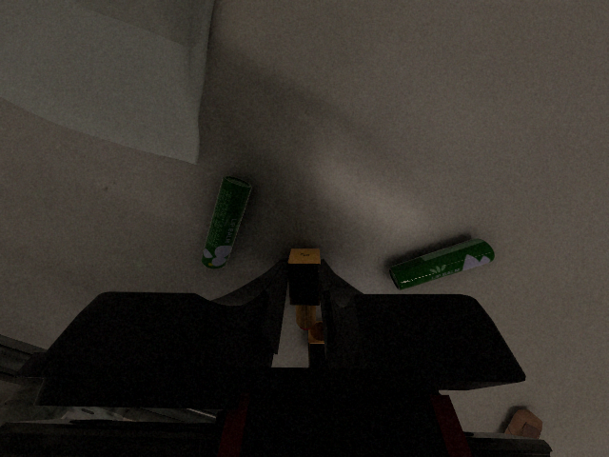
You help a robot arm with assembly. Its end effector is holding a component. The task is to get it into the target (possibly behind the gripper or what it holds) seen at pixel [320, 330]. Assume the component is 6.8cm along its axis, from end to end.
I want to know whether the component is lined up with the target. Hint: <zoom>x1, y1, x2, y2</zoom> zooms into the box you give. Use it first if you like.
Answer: <zoom>230, 250, 350, 370</zoom>
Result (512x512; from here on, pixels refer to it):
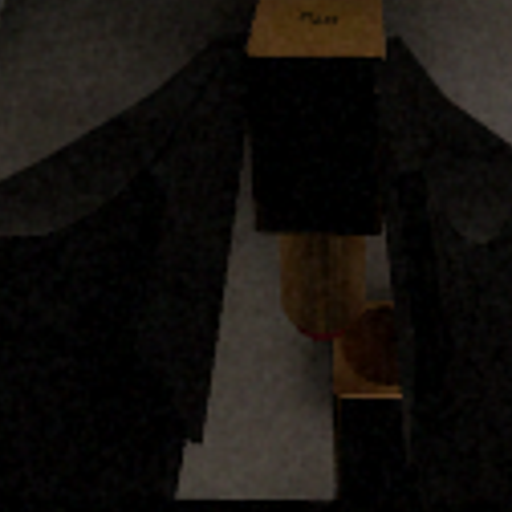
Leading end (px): (323, 316)
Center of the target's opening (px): (387, 343)
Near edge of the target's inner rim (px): (389, 386)
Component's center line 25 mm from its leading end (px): (321, 218)
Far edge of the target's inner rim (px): (385, 306)
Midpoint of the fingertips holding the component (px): (318, 26)
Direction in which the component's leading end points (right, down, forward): [0.02, 0.94, 0.35]
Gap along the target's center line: 9.8 mm
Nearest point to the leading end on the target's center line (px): (387, 308)
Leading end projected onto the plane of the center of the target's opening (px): (324, 352)

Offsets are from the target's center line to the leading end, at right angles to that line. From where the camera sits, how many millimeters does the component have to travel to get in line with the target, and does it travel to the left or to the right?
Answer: 13.2 mm, to the right

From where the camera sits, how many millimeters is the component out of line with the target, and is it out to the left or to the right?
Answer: 13.2 mm, to the left

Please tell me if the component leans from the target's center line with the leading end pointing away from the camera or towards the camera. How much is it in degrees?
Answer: Away, 1°

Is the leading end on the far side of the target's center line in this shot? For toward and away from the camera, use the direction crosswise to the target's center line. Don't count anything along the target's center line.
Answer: No
